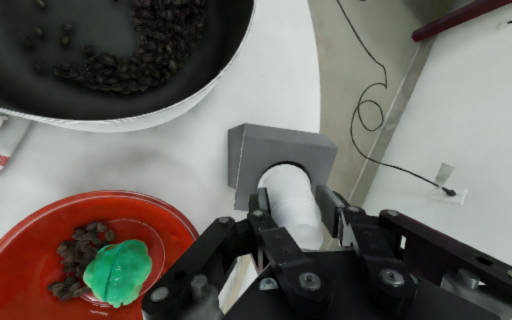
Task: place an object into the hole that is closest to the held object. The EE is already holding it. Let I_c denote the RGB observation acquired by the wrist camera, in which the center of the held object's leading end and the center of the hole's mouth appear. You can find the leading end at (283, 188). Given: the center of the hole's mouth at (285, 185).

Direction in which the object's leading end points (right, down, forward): [-0.04, -0.36, 0.93]
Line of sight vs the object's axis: 29 deg
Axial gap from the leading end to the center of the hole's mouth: 2.6 mm
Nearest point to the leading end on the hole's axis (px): (285, 186)
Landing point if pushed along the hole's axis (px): (283, 186)

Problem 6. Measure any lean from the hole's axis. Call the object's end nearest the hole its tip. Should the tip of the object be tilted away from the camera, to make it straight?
No
